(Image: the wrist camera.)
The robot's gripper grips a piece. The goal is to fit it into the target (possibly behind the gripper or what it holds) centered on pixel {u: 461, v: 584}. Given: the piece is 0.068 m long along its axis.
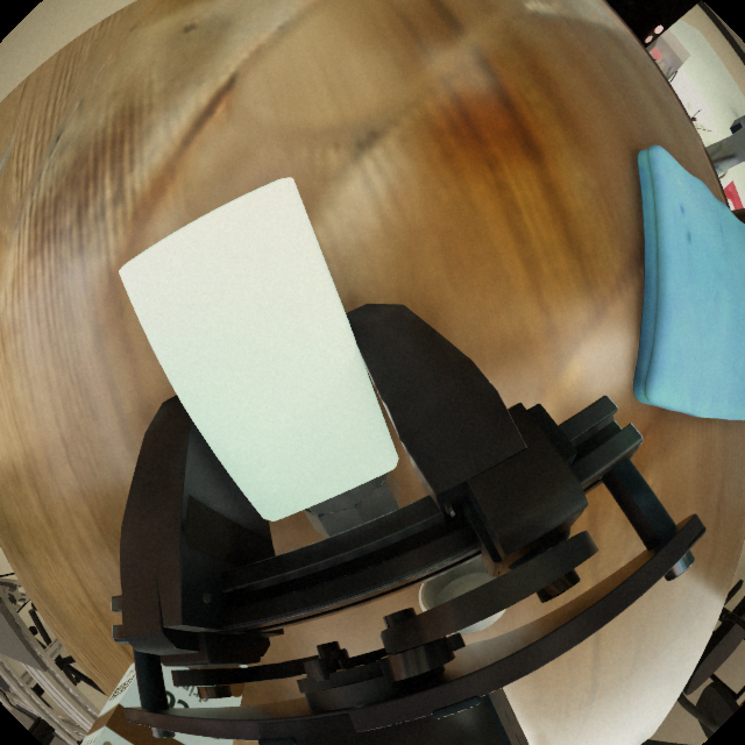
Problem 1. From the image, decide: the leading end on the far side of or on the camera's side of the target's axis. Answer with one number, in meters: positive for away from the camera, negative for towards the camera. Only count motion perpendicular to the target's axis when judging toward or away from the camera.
-0.0016
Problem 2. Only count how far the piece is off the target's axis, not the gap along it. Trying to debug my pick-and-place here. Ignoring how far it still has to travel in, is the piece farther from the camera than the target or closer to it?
Closer
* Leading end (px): (358, 510)
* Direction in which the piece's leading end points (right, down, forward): [0.41, 0.90, 0.15]
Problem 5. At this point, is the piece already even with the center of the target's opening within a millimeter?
No
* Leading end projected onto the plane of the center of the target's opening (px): (418, 610)
